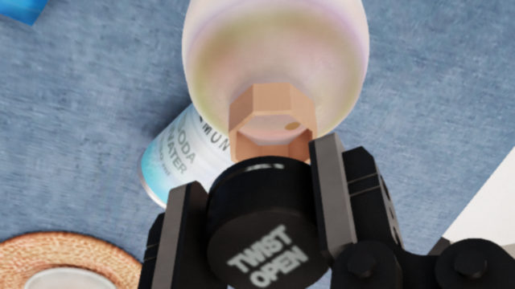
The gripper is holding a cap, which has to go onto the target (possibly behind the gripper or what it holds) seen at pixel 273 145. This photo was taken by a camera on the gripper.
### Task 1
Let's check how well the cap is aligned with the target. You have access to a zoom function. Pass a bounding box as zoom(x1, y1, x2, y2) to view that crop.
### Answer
zoom(150, 49, 390, 289)
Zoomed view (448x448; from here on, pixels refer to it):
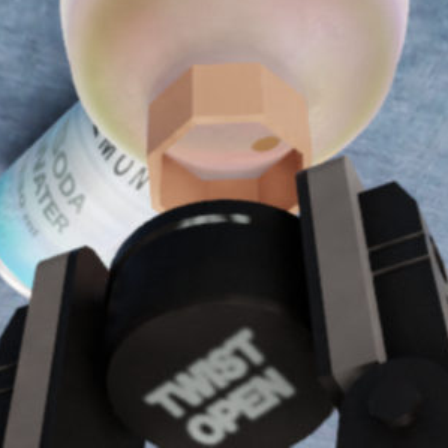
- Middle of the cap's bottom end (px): x=226, y=292
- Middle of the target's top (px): x=230, y=180
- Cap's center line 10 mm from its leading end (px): x=226, y=345
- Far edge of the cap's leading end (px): x=229, y=374
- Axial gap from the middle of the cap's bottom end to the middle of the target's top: 27 mm
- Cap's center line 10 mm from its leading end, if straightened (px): x=228, y=347
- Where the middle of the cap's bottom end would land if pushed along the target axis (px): x=222, y=166
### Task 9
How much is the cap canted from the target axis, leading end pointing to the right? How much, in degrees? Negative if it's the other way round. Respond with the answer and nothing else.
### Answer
1.5
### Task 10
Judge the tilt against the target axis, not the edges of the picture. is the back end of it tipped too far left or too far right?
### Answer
left
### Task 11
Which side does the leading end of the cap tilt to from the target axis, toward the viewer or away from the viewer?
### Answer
Away
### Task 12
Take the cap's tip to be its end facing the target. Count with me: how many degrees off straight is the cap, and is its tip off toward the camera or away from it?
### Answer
2.3 degrees, away from the camera.
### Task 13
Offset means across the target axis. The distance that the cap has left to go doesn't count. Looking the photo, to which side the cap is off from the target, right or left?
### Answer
Left
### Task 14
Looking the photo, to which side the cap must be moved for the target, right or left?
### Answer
Right
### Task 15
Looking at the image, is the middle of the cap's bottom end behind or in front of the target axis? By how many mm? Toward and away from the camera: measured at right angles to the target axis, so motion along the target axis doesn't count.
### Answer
3 mm in front
